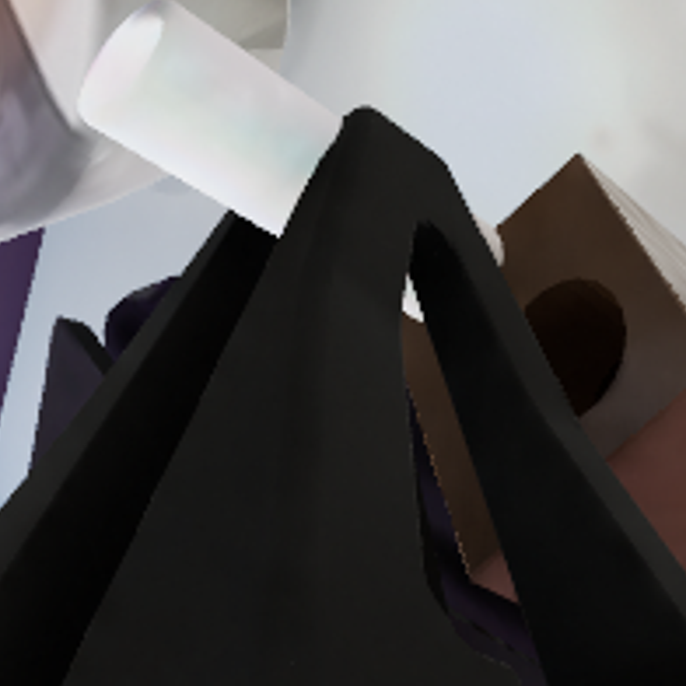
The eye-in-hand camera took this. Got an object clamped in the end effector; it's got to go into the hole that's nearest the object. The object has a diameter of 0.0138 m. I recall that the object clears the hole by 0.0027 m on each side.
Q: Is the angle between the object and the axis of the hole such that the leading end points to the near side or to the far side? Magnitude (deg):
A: 1° to the far side

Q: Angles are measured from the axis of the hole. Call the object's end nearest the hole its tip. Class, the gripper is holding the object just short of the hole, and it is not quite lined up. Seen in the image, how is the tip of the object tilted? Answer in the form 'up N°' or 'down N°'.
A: up 2°

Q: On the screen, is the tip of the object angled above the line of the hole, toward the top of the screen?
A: Yes

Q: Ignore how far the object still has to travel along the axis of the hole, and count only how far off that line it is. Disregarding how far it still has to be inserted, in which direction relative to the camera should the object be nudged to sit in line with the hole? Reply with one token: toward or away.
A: toward

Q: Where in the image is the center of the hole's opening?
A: (561,349)

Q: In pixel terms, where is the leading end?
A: (458,273)

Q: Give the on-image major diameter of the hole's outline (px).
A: 155

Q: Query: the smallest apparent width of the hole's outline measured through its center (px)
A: 113

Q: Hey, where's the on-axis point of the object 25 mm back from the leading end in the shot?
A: (311,178)

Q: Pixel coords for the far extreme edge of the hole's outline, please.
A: (517,318)

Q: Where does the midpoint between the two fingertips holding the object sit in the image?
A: (350,163)

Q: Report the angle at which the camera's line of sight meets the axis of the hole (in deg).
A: 43

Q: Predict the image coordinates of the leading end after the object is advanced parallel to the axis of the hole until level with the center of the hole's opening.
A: (546,335)

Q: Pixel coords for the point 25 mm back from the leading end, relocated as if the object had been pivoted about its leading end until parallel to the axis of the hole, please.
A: (313,171)
